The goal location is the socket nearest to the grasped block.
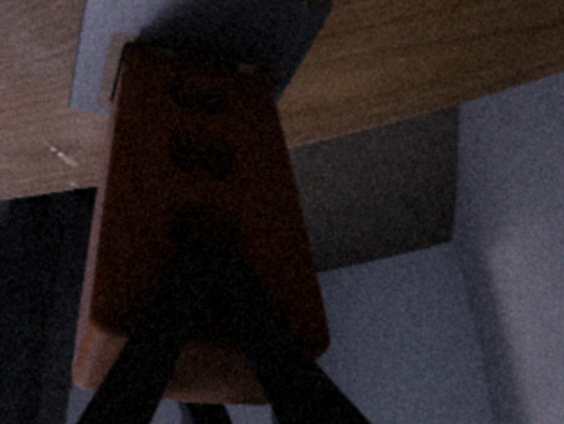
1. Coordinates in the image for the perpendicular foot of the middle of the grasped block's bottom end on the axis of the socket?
(186, 102)
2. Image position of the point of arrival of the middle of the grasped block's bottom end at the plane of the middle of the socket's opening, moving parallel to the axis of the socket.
(187, 84)
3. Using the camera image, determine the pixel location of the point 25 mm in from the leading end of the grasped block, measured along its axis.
(188, 142)
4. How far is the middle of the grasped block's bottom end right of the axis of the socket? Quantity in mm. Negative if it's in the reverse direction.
0.4
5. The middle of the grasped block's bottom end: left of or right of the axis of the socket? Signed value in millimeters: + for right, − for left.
0.4
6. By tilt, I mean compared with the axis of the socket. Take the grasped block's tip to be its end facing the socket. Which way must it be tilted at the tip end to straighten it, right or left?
right
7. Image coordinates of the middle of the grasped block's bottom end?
(187, 99)
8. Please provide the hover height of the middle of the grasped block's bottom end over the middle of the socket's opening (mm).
7.4
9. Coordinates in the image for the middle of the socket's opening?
(186, 87)
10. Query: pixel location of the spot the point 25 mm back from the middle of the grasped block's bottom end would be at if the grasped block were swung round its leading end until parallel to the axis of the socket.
(185, 154)
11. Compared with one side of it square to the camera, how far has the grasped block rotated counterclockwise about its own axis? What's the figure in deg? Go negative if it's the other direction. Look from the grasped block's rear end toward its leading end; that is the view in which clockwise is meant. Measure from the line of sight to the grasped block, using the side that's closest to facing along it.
-17
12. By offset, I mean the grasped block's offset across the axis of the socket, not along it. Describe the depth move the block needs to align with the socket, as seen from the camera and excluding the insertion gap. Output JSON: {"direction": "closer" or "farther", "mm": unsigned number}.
{"direction": "farther", "mm": 1.7}
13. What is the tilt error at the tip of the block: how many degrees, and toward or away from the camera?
14° away from the camera
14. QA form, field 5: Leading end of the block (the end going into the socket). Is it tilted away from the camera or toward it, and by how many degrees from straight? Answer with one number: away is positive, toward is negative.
14°
